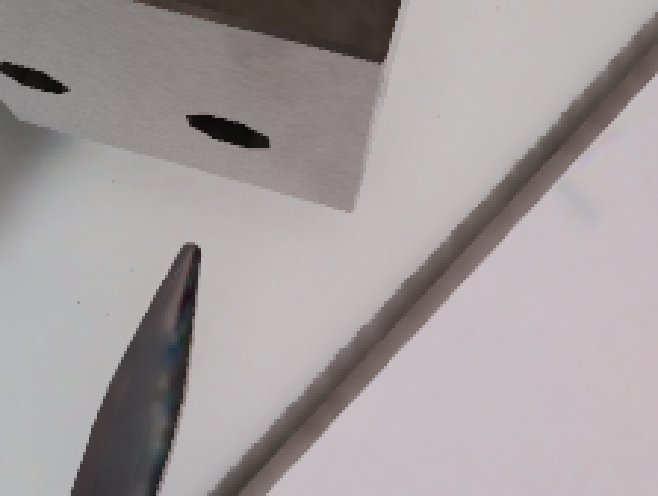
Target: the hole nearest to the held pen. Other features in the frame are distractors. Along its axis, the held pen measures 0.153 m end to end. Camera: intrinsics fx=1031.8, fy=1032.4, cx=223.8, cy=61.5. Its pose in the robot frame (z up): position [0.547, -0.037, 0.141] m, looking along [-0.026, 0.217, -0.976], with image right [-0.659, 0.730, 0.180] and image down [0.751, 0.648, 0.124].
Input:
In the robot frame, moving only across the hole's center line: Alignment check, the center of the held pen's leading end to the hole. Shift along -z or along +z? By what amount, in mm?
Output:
3.2 mm -z

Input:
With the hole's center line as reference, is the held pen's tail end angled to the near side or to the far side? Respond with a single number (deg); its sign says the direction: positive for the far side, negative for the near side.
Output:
+2

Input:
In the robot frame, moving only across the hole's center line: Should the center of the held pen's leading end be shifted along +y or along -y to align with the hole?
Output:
+y

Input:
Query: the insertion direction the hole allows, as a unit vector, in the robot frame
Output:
[-0.88, -0.31, -0.36]

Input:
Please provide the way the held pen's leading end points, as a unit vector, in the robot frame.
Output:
[-0.89, -0.32, -0.33]

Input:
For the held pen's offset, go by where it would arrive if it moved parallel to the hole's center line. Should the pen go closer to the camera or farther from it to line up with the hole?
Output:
Farther
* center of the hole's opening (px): (228, 131)
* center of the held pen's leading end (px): (193, 243)
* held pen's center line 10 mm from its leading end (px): (160, 349)
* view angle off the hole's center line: 76°
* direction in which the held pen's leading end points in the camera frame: [0.29, -0.92, 0.27]

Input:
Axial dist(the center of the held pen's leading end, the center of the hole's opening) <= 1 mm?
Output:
no
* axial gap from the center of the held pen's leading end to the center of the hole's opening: 12.1 mm
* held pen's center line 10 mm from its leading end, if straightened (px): (160, 349)
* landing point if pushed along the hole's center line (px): (230, 123)
